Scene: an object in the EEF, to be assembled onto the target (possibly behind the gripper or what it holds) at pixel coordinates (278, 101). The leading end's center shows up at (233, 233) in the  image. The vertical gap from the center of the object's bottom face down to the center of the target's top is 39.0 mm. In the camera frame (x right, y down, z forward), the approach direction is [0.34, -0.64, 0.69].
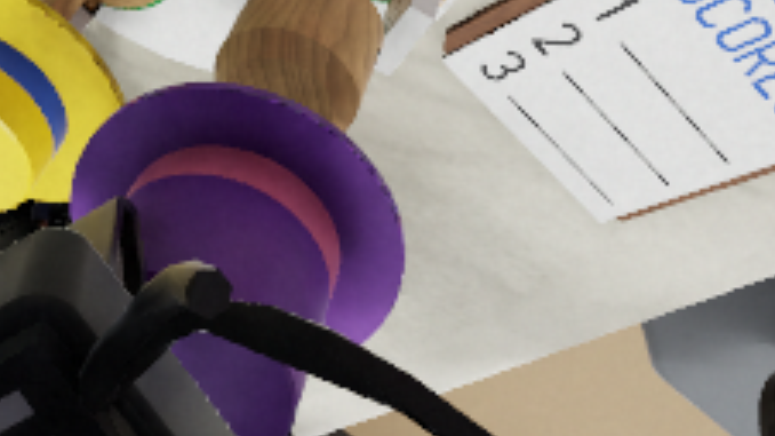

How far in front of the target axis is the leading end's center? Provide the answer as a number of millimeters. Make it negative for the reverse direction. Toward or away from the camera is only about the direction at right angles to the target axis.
-3.5
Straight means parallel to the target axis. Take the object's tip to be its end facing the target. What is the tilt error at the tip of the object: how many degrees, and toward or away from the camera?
14° away from the camera
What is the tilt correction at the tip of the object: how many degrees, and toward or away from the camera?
14° toward the camera
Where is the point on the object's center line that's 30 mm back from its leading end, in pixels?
(192, 323)
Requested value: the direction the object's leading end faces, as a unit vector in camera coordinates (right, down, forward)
[0.27, -0.46, 0.85]
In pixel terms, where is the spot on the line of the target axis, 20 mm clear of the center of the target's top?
(252, 157)
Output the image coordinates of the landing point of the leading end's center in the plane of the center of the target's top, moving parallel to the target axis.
(286, 115)
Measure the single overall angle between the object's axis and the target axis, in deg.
15 degrees
